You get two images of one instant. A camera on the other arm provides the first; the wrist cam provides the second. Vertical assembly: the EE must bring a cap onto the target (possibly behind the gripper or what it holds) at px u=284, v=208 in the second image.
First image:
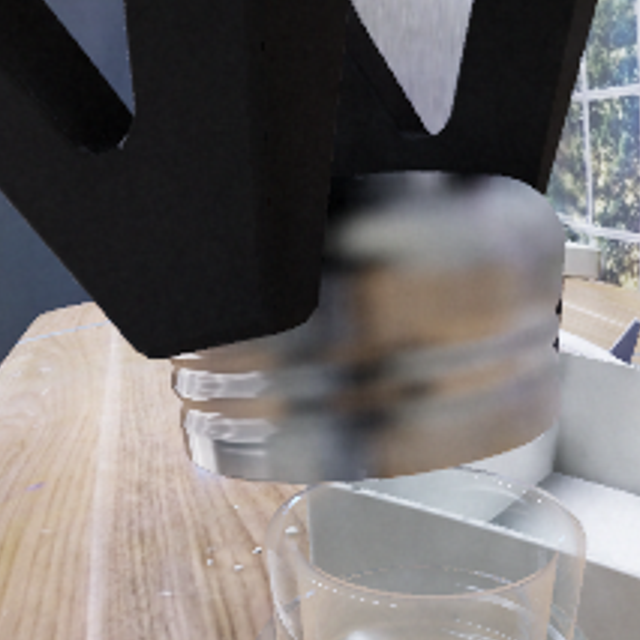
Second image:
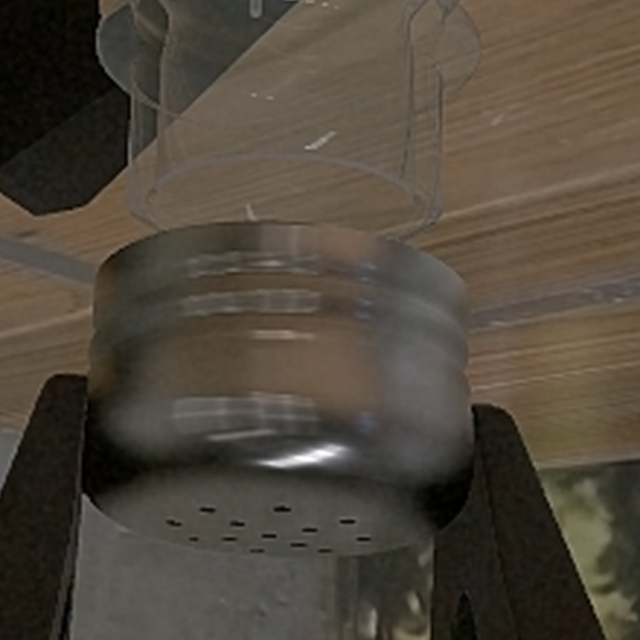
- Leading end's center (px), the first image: (371, 411)
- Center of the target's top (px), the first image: (426, 523)
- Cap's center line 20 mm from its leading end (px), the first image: (345, 191)
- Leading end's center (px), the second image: (281, 297)
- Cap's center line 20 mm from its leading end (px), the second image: (270, 520)
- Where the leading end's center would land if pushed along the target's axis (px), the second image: (284, 187)
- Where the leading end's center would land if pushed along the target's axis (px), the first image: (373, 513)
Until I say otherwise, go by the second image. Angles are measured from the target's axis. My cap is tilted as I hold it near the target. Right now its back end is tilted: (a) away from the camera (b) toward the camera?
b
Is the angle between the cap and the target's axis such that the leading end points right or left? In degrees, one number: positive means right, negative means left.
+1
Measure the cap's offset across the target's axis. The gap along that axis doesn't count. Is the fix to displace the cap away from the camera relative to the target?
Yes
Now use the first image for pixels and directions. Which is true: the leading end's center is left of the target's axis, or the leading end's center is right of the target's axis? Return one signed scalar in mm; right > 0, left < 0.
-5.0
